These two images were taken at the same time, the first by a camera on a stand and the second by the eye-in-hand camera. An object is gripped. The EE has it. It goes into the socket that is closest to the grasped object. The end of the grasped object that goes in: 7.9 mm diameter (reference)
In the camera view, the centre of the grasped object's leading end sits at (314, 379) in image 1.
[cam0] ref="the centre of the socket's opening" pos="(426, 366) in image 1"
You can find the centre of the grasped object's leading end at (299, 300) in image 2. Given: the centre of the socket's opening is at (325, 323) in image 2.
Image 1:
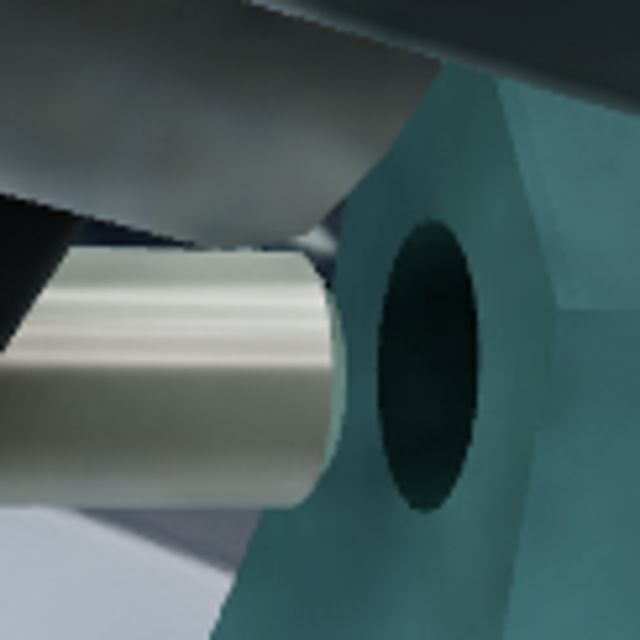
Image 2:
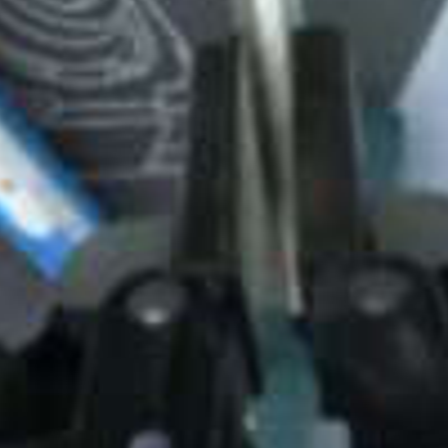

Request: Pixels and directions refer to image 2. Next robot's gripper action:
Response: Move the object 0.3 cm right and 0.2 cm to the far side. Then slide it straight in.
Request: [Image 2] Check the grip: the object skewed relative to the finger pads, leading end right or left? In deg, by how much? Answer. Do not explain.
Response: Left, 1°
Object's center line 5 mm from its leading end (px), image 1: (161, 378)
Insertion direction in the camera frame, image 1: [0.95, -0.03, 0.31]
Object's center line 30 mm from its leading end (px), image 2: (275, 83)
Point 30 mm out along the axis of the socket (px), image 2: (305, 114)
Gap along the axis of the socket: 0.5 cm
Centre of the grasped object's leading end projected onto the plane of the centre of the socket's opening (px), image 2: (303, 334)
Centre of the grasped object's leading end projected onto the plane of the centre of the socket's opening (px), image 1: (466, 382)
